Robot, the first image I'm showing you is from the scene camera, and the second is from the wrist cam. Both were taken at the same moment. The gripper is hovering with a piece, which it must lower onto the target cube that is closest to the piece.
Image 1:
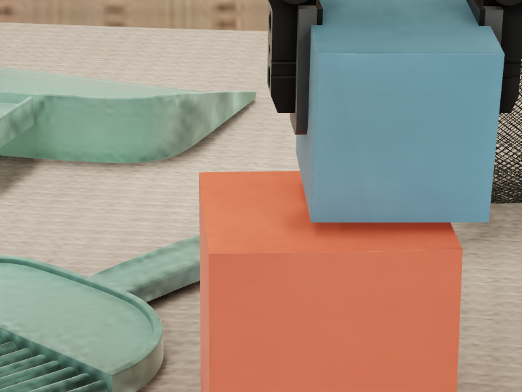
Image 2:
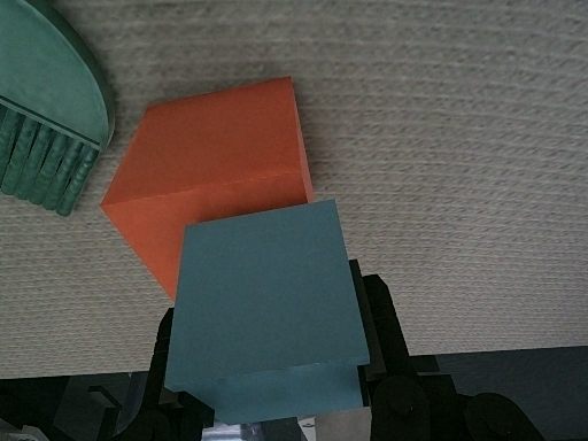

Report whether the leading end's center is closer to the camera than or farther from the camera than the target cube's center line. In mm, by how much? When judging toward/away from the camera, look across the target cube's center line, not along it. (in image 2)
7.3 mm closer
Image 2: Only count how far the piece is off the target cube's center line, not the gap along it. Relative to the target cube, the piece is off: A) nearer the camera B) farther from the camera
A
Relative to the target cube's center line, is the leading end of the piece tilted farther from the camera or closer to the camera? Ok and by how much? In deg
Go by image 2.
4.7° closer
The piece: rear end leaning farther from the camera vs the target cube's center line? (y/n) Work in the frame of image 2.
yes
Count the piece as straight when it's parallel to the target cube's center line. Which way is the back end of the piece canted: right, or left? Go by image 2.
It's canted right.
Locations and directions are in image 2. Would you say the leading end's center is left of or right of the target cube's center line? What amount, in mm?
17.6 mm right
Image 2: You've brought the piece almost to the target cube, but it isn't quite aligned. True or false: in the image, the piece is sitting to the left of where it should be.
False
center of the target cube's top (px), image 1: (324, 208)
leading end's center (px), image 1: (389, 185)
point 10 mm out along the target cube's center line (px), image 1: (324, 175)
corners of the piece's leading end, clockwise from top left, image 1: (295, 151), (460, 151), (489, 222), (310, 222)
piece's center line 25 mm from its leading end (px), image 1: (394, 105)
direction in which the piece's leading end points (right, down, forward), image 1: [-0.03, 0.91, 0.41]
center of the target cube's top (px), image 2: (229, 254)
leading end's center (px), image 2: (275, 254)
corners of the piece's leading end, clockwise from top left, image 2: (184, 225), (334, 197), (345, 277), (231, 296)
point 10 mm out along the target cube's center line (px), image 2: (227, 274)
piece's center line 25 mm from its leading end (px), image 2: (279, 316)
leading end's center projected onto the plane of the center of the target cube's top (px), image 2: (274, 243)
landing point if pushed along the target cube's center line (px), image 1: (388, 204)
